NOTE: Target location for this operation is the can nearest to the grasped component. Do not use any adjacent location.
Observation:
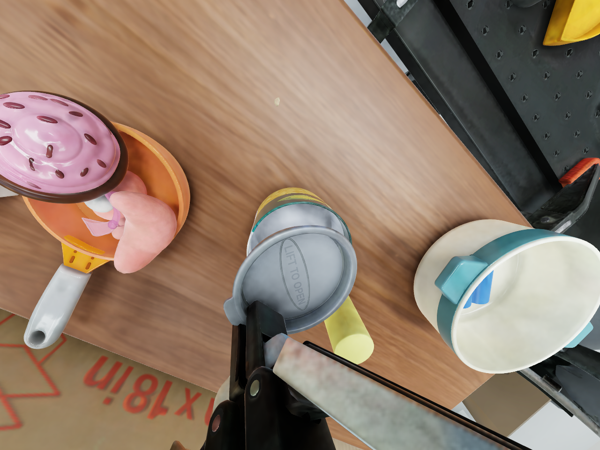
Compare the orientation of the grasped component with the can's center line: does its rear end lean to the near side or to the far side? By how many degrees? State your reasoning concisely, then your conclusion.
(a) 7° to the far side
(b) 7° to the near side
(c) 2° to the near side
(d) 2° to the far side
Leading end at (295, 275)
10 mm back along its center line: (301, 287)
If it were straight, that would be at (297, 286)
The difference has a component of 2.2 px to the far side
At about 1.7 px/mm, that's 2.2 / 1.7 = 1.3 mm
Its rear end leans asin(1.3 / 10) = 7° that way, so its leading end points to the near side
So: a
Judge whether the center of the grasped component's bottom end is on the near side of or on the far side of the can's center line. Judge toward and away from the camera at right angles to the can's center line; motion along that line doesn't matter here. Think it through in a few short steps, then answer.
Leading end at (295, 275), can at (300, 253)
Gap along the axis ≈ 16.4 mm
Pushed straight on, it lands at (292, 261)
Its miss has a component of 6.2 px to the far side
Scale that way ≈ 1.47 px/mm
Offset = 6.2 / 1.47 = 4.2 mm
So: Far side
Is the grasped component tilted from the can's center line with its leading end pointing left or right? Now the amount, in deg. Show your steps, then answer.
Leading end at (295, 275)
10 mm back along its center line: (301, 287)
If it were straight, that would be at (297, 286)
The difference has a component of 3.8 px right
At about 2.0 px/mm, that's 3.8 / 2.0 = 1.9 mm
Its rear end leans asin(1.9 / 10) = 11° that way, so its leading end points left
So: Left, 11°
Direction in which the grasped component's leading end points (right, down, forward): [-0.32, -0.38, 0.87]
